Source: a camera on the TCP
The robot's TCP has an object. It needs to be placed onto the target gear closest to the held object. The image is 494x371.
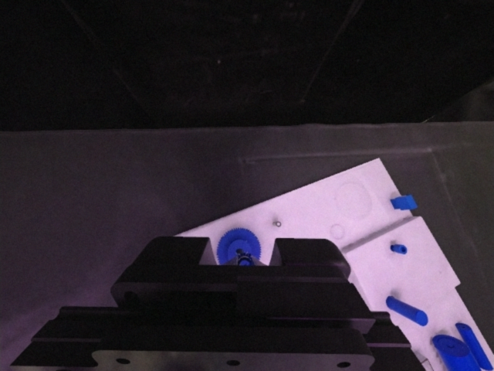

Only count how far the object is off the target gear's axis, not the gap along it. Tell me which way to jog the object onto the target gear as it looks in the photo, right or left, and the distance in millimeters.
Left, 3.3 millimeters
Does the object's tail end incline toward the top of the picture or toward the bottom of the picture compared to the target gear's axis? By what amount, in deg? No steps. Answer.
up, 4 degrees
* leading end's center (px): x=244, y=262
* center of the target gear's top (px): x=239, y=252
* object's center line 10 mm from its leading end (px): x=244, y=264
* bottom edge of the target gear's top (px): x=239, y=266
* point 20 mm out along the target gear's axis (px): x=240, y=255
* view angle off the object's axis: 9 degrees
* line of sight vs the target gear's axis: 10 degrees
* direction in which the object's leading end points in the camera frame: [-0.03, 0.31, 0.95]
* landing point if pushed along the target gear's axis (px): x=242, y=255
